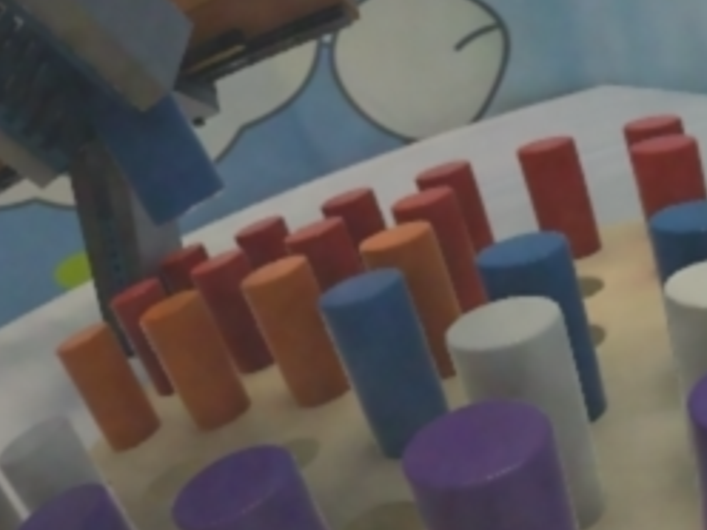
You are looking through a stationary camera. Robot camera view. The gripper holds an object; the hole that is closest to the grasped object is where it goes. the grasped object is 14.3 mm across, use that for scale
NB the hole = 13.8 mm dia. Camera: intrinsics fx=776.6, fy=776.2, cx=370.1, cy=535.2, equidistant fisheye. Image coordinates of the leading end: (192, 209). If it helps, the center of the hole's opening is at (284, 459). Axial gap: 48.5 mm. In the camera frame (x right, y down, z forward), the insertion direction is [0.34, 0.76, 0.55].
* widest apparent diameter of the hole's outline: 74 px
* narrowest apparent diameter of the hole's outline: 32 px
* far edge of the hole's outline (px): (278, 444)
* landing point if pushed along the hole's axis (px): (298, 436)
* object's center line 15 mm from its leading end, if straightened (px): (157, 132)

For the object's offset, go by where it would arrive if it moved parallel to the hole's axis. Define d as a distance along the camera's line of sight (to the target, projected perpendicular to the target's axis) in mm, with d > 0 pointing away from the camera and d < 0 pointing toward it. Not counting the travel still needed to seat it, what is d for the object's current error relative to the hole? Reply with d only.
7

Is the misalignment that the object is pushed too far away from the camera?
Yes

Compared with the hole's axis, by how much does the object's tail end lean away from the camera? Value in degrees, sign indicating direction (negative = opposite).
+8.4

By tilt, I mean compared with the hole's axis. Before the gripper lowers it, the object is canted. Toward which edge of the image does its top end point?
Left

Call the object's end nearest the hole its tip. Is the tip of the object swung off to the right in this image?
Yes.
